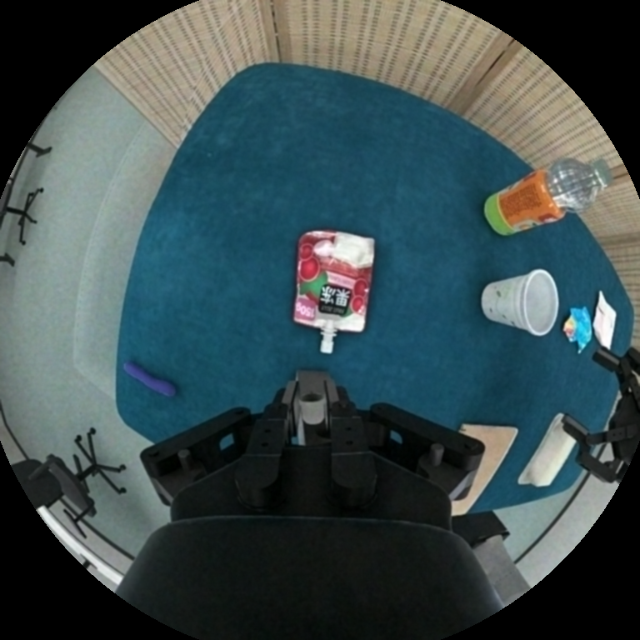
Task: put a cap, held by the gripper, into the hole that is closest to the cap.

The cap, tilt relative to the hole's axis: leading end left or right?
Right
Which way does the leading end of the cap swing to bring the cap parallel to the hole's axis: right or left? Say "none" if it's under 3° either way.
Left
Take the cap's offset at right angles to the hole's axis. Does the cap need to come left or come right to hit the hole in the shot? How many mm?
Right, 11.4 mm
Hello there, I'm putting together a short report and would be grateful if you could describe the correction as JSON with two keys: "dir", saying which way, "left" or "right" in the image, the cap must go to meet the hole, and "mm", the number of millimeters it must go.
{"dir": "right", "mm": 11.4}
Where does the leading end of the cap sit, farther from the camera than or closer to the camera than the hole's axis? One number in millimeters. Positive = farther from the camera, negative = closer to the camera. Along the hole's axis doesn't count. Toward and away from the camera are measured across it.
+4.1
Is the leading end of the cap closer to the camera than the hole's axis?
No
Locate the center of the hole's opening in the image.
(329, 430)
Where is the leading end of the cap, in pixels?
(313, 420)
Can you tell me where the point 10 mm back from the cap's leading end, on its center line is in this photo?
(312, 406)
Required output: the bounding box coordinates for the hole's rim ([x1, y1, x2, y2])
[314, 423, 345, 439]
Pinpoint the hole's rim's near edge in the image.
(329, 439)
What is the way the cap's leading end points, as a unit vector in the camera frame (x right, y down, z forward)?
[0.06, 1.00, 0.05]
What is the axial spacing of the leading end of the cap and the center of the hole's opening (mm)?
4.7
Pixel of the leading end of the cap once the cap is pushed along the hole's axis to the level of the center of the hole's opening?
(313, 425)
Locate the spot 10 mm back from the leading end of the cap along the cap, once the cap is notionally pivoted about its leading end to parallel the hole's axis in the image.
(315, 407)
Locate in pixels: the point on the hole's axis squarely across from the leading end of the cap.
(330, 424)
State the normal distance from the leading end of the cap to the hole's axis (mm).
12.1
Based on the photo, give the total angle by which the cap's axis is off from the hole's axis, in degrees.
9
